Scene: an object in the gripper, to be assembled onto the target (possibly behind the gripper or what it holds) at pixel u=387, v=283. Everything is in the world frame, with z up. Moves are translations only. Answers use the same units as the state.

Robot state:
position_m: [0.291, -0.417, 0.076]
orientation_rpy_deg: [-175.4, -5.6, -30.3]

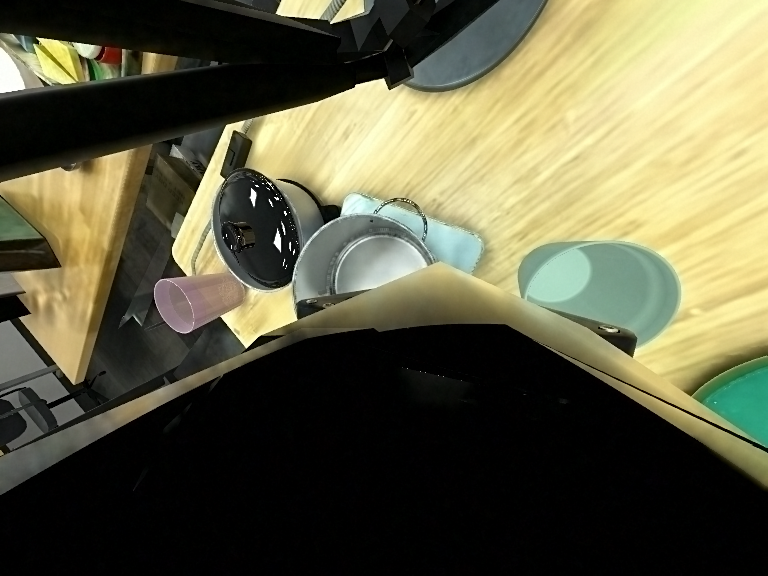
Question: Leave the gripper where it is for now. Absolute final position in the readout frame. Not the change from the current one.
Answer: [0.291, -0.417, 0.076]
